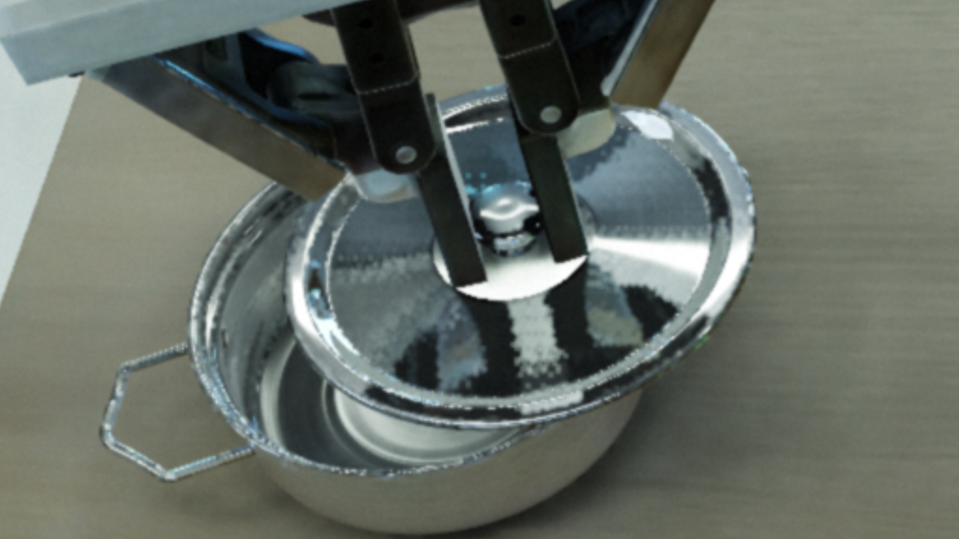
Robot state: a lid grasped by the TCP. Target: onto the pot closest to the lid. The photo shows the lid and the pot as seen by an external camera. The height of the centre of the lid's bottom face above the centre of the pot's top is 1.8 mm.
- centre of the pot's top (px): [417, 286]
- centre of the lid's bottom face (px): [516, 252]
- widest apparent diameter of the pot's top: 478 px
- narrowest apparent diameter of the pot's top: 345 px
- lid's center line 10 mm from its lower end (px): [508, 219]
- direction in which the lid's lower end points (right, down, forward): [0.25, 0.68, 0.68]
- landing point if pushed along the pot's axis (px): [518, 258]
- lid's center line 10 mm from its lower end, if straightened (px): [507, 220]

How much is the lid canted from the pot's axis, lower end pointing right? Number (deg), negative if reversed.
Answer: -1

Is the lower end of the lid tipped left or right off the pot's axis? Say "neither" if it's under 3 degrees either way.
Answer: neither

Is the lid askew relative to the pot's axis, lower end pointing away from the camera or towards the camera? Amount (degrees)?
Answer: 1 degree towards

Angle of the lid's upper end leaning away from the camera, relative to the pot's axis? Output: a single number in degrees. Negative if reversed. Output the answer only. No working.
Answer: 1
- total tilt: 2 degrees
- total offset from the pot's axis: 21.8 mm
